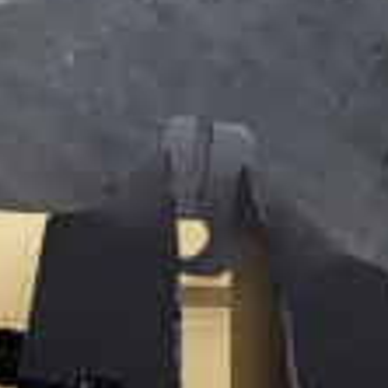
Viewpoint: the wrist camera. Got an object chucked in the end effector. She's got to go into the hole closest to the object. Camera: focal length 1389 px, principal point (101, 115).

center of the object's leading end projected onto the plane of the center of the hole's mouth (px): (177, 294)
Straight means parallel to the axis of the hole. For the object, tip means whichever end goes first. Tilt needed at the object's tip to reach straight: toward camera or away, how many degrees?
Away, 6°
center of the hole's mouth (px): (186, 295)
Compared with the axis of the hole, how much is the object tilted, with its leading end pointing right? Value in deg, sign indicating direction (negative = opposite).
-1
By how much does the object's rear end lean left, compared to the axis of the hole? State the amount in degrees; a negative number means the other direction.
-1
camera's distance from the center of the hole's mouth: 17.0 cm
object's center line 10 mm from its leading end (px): (196, 194)
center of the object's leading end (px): (181, 272)
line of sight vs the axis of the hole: 62°
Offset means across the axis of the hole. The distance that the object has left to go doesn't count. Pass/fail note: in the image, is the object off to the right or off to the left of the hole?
Off to the left
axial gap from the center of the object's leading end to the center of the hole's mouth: 3.0 mm
